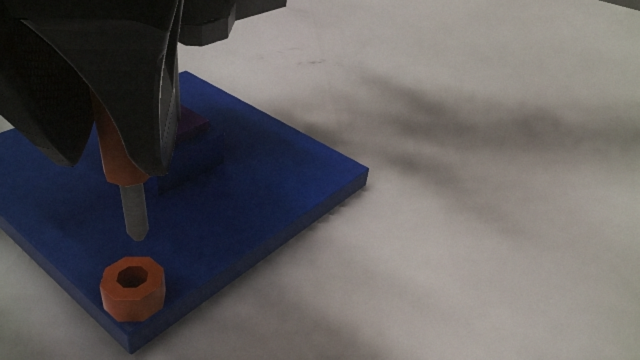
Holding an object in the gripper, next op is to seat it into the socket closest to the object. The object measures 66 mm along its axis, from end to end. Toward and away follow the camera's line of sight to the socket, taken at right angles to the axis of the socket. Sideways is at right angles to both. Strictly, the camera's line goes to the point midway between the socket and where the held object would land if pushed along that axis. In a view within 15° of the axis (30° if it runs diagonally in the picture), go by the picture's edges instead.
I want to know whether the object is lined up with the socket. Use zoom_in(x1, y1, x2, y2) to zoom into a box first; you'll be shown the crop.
zoom_in(70, 170, 230, 330)
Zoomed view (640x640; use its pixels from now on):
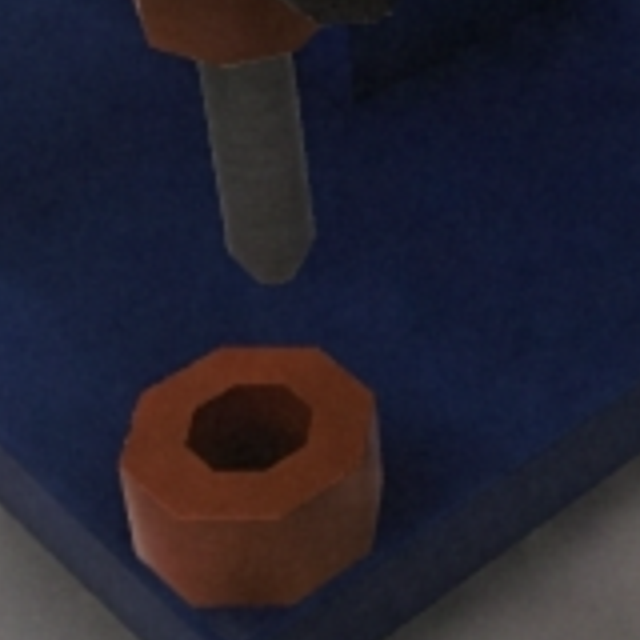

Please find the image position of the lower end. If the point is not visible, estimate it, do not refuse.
(275, 273)

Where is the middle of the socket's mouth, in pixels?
(249, 427)

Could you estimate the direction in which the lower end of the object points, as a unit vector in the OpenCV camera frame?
[-0.10, 0.79, 0.60]

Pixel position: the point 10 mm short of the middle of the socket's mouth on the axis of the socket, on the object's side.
(238, 345)

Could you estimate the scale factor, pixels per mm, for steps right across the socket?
12.3

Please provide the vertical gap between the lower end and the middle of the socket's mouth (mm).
13.1 mm

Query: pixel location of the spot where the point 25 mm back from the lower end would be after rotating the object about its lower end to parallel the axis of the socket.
(248, 38)

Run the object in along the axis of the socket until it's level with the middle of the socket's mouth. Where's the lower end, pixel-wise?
(288, 380)

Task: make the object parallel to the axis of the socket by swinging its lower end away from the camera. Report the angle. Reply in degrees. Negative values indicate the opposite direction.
-1

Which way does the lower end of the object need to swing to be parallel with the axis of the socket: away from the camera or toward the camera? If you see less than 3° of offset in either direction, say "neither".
neither

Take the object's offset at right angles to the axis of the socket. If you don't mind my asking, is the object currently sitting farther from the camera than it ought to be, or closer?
farther

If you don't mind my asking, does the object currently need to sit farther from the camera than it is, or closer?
closer

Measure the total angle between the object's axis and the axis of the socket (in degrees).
1°
